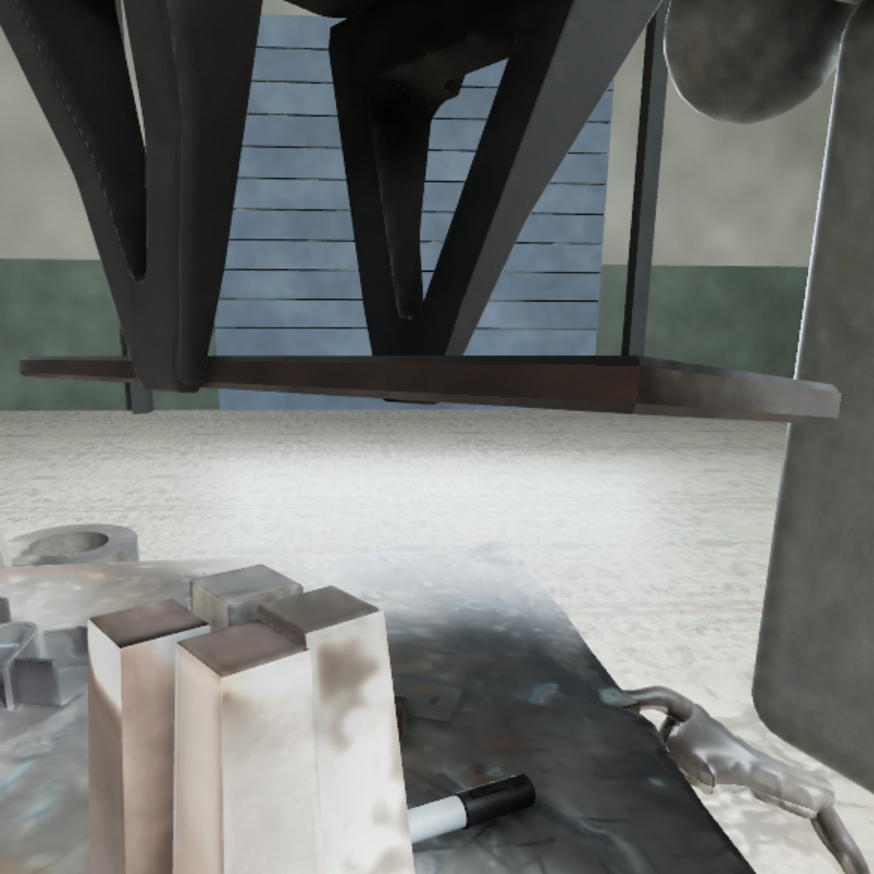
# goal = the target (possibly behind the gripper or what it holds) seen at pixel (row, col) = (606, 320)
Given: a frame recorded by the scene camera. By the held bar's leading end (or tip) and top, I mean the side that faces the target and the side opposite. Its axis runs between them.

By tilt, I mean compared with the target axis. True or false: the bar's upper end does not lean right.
false
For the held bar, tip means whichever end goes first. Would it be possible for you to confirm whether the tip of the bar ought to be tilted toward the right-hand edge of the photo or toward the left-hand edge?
It ought to be tilted toward the right-hand edge.
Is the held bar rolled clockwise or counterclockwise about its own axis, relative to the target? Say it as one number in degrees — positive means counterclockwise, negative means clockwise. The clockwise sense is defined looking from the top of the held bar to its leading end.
0.6
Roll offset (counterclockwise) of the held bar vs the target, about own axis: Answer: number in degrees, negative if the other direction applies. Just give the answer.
0.6
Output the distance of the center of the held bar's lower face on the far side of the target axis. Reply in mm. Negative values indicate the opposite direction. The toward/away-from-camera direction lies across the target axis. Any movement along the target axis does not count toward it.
-0.8
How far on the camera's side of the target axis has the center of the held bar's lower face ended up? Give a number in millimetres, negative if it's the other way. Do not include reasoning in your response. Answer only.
0.8
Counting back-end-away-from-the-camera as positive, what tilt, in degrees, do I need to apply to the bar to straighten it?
-6.8 degrees
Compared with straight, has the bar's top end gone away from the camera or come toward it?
Away
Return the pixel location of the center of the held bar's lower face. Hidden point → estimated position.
(300, 393)
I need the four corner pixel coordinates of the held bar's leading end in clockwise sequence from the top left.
(19, 376), (203, 386), (859, 426), (630, 414)
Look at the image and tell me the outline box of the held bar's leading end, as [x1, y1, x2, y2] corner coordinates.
[19, 376, 859, 426]
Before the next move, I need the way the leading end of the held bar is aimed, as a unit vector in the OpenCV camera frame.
[-0.06, 0.99, 0.15]
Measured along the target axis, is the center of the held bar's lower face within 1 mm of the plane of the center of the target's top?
no
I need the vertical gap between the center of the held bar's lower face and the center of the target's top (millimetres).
37.8
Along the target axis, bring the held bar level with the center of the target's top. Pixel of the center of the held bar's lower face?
(306, 608)
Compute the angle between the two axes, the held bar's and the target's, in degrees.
7.8
